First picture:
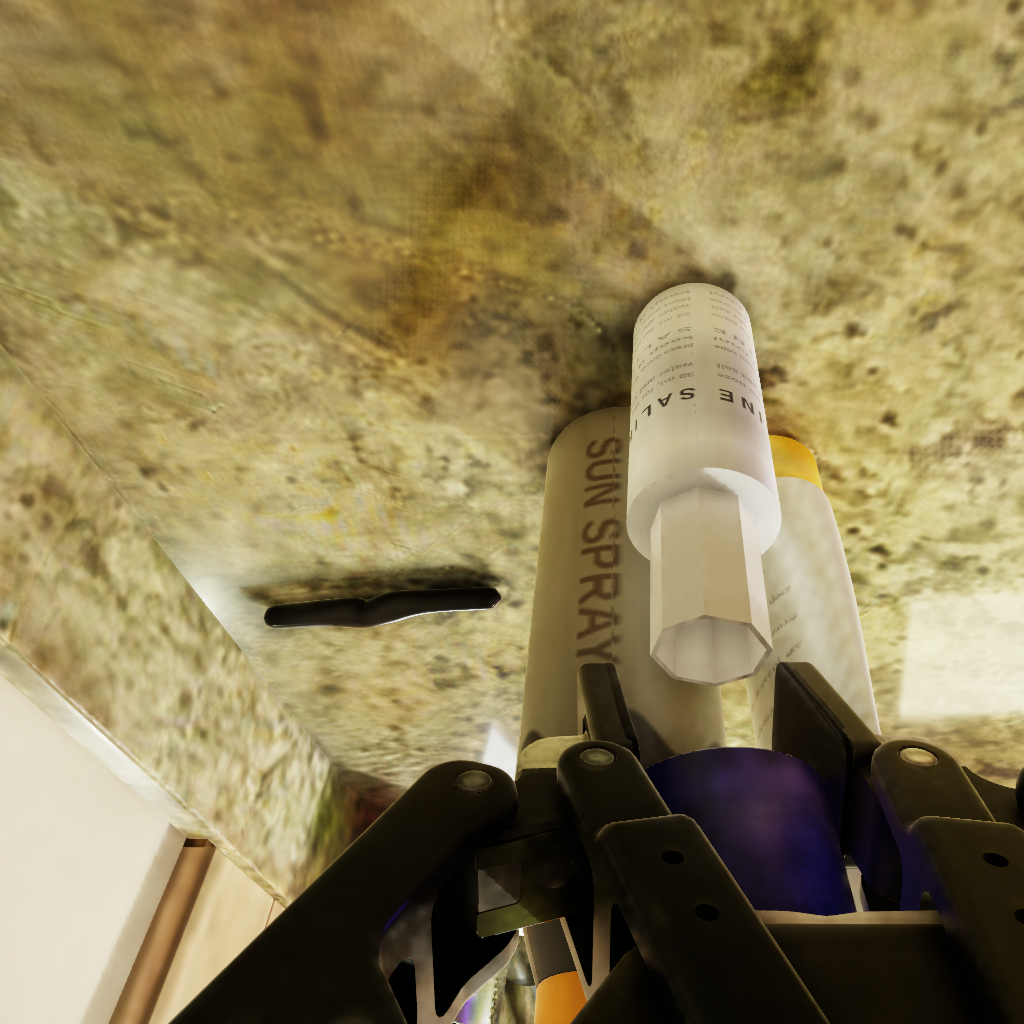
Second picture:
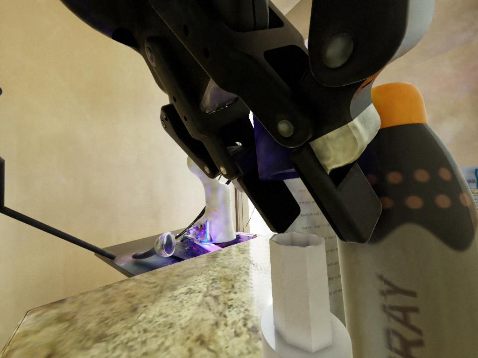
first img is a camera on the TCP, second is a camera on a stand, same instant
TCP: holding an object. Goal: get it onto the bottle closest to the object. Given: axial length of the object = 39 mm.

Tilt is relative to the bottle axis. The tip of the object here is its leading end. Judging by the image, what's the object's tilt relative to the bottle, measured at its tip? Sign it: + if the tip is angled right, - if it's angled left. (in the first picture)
-6°
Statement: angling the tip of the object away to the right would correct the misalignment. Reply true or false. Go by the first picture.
true
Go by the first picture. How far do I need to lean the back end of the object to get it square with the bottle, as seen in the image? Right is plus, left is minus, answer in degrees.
-6°
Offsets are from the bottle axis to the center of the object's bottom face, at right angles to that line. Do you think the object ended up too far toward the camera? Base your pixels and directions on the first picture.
No
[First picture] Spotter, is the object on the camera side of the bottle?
No
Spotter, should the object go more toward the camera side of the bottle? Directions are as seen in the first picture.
Yes
